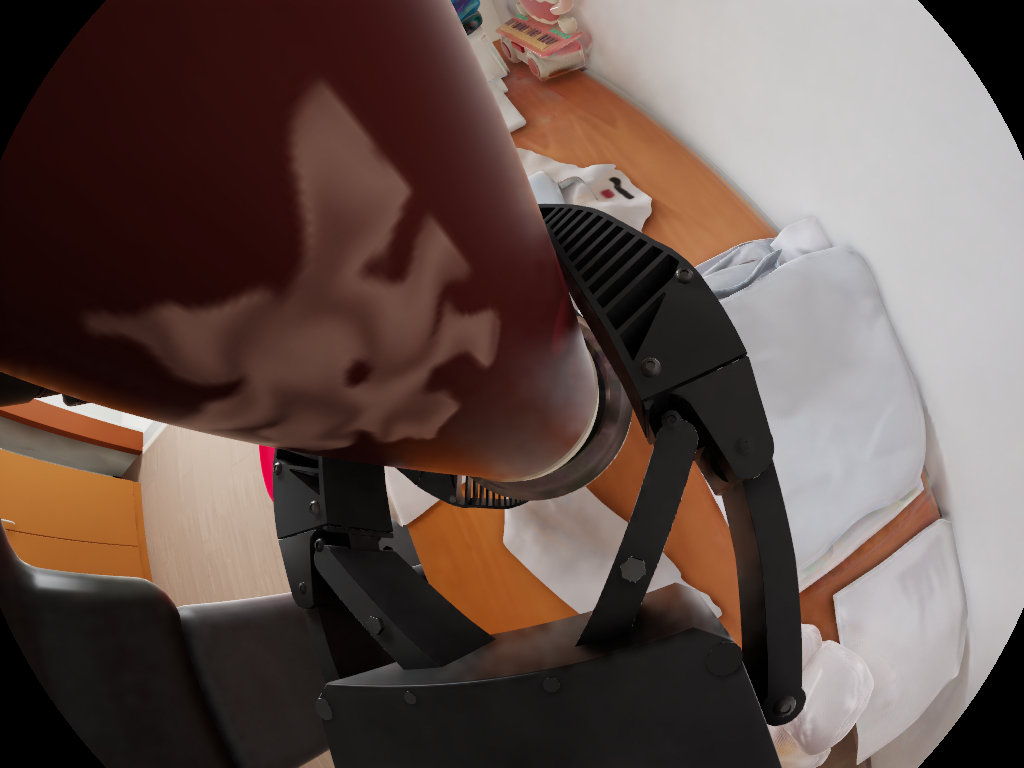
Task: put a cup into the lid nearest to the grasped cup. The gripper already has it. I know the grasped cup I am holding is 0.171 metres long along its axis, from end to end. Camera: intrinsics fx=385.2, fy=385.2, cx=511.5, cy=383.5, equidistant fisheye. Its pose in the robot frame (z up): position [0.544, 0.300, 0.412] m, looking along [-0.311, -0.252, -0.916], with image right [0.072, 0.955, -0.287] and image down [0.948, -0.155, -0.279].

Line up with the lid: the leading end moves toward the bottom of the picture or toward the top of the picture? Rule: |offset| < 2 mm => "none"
Up

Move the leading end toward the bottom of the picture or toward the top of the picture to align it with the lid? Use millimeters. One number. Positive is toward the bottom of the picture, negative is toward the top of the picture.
-6

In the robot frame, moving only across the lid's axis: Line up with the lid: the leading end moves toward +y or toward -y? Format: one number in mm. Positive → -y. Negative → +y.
-1

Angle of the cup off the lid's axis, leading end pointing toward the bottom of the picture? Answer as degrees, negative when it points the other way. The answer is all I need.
3

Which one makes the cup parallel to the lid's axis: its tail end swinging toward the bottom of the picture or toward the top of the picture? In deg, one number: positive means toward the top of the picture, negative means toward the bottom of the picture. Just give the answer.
-3

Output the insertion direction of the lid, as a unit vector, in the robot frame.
[0.00, 0.00, -1.00]

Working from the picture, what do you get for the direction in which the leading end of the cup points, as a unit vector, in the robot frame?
[0.06, 0.08, -1.00]

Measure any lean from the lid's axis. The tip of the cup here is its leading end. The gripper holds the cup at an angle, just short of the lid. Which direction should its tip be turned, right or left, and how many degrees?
Left, 5 degrees

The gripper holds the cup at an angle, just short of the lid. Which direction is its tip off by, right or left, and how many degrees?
Right, 5 degrees

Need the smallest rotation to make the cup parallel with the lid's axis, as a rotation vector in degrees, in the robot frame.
[-4, 3, 0]
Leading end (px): (518, 400)
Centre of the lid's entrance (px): (528, 395)
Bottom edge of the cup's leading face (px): (517, 481)
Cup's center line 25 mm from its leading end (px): (493, 379)
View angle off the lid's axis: 21 degrees
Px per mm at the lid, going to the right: 2.2
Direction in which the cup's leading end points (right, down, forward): [0.36, 0.32, 0.88]
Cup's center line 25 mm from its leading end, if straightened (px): (498, 382)
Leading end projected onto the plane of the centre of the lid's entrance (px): (528, 408)
